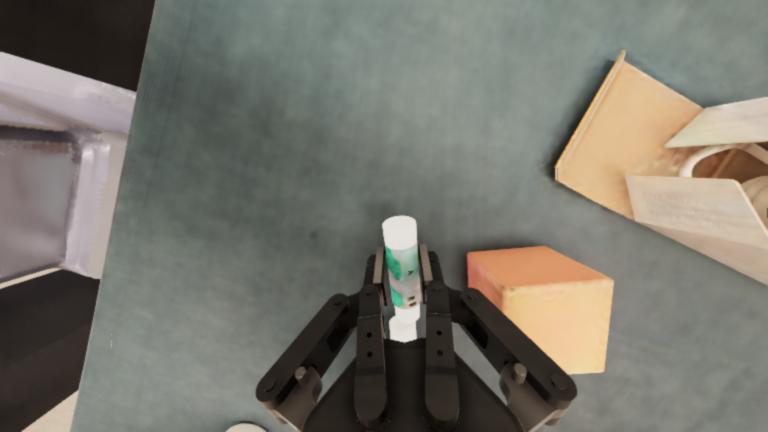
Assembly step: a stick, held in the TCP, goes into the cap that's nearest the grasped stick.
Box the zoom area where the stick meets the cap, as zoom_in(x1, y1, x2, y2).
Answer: zoom_in(340, 200, 490, 350)
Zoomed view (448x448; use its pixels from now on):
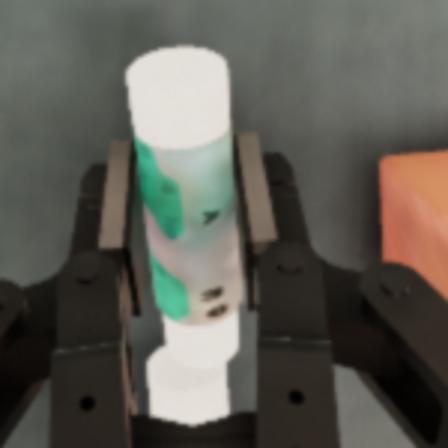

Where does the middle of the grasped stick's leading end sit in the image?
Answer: (202, 339)

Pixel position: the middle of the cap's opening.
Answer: (186, 364)

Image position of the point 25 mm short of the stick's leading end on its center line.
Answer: (195, 269)

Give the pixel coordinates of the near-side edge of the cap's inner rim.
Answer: (187, 387)

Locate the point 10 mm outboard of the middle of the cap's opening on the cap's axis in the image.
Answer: (184, 334)

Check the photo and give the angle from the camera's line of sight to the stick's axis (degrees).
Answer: 43.6 deg

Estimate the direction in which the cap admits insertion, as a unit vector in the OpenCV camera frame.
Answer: [0.08, 0.98, 0.20]

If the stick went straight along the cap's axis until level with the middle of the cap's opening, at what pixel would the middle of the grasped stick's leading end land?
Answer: (205, 388)

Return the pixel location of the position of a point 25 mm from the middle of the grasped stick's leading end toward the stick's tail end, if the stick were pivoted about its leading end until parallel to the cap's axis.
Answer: (196, 257)

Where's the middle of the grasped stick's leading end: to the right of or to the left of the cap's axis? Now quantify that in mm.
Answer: Right, 5 mm

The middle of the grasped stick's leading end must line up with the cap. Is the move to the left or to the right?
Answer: Left

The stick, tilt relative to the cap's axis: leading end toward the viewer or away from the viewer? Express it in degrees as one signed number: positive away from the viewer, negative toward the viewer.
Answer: 12.5

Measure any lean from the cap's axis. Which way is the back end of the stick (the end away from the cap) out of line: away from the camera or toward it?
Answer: Toward it

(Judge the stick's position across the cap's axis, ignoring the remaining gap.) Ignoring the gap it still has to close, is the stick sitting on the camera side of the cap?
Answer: Yes

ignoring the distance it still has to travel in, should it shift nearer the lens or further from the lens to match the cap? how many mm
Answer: further from the lens, 11 mm

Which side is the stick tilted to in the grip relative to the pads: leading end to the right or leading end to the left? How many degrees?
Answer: Right, 0.2 deg

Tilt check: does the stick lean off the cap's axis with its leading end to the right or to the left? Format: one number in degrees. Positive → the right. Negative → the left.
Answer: 1.3

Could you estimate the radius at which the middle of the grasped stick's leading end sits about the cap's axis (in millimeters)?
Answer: 12 mm
